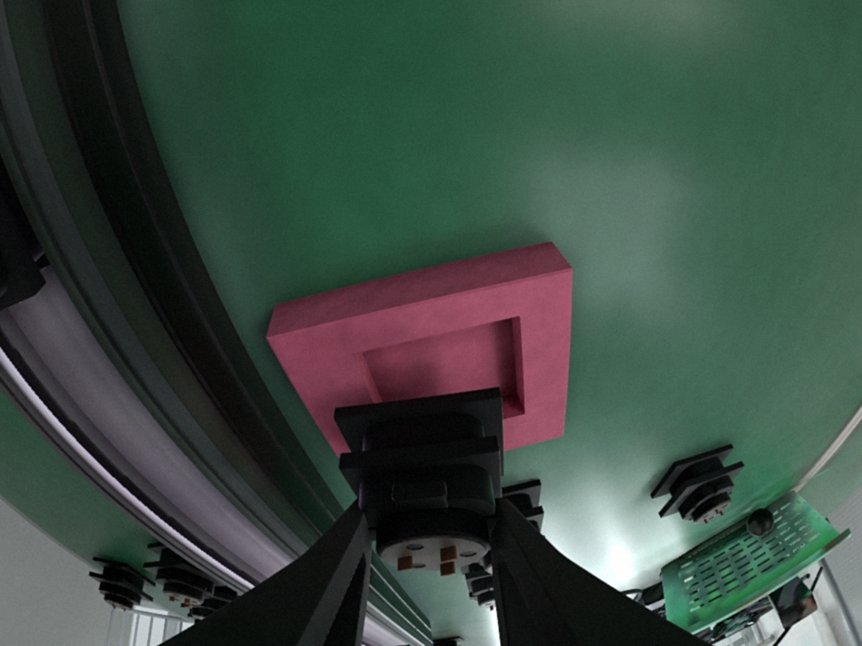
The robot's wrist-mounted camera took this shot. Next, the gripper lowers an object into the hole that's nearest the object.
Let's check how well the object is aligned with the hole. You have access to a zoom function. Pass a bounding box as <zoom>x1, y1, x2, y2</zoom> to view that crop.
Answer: <zoom>200, 196, 650, 646</zoom>
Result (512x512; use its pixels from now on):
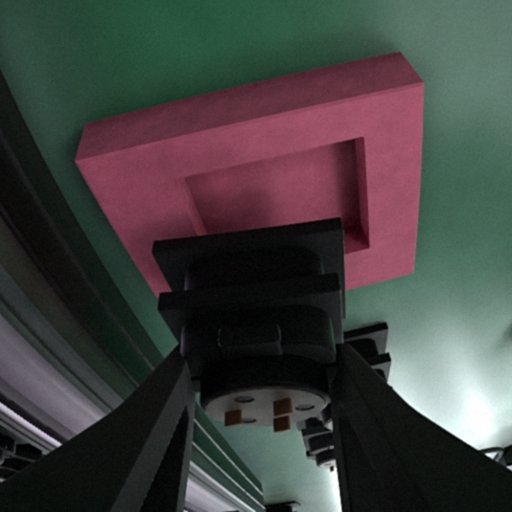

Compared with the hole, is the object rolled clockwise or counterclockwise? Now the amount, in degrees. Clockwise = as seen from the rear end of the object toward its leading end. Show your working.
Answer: Across its leading end, its midline runs from [176, 288] to [343, 268]
Matched to the hole, that would run from [177, 289] to [343, 266]
So it's rolled about 2° clockwise
=> 2° clockwise

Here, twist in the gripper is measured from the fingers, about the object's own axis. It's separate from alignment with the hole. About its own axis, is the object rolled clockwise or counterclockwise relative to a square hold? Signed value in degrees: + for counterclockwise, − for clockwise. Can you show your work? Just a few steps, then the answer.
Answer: Across its leading end, its midline runs from [176, 288] to [343, 268]
Square in the fingers, that would run from [173, 280] to [342, 276]
So it's rolled about 9° counterclockwise
=> 9

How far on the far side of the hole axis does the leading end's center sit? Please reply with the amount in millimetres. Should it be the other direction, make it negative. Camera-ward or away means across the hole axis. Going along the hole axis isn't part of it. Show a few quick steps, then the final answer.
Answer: Leading end at [258, 279], hole at [282, 218]
Gap along the axis ≈ 11.6 mm
Pushed straight in, it lands at [253, 245]
Its miss has a component of 21.8 px away from the camera
Scale that way ≈ 2.43 px/mm
Offset = 21.8 / 2.43 = 9.0 mm
=> 9.0

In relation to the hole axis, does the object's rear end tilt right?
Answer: No

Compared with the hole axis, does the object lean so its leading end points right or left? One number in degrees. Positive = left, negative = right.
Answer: -4
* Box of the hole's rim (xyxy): [172, 136, 369, 281]
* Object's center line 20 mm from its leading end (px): [262, 348]
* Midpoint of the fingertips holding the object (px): [263, 363]
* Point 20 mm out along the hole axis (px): [295, 280]
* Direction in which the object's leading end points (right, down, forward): [-0.05, -0.63, 0.78]
